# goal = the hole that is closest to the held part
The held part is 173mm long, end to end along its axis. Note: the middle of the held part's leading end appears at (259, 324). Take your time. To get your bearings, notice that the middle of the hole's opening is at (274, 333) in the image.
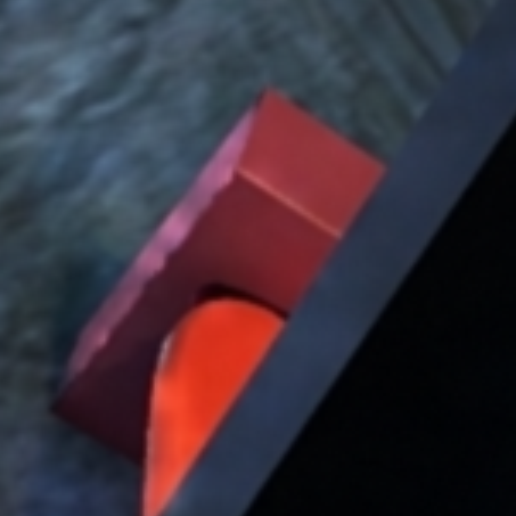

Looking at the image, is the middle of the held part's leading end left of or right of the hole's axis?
Left

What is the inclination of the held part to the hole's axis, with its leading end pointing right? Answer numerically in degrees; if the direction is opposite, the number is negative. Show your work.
Leading end at (259, 324)
10 mm back along its center line: (251, 373)
If it were straight, that would be at (243, 373)
The difference has a component of 7.2 px right
At about 7.97 px/mm, that's 7.2 / 7.97 = 0.9 mm
Its tail end leans asin(0.9 / 10) = 5° that way, so its leading end points left
=> -5
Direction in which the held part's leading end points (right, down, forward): [0.14, -0.73, 0.67]
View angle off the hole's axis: 40 degrees
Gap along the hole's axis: 1.2 mm
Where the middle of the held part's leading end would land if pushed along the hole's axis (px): (261, 318)
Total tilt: 6 degrees
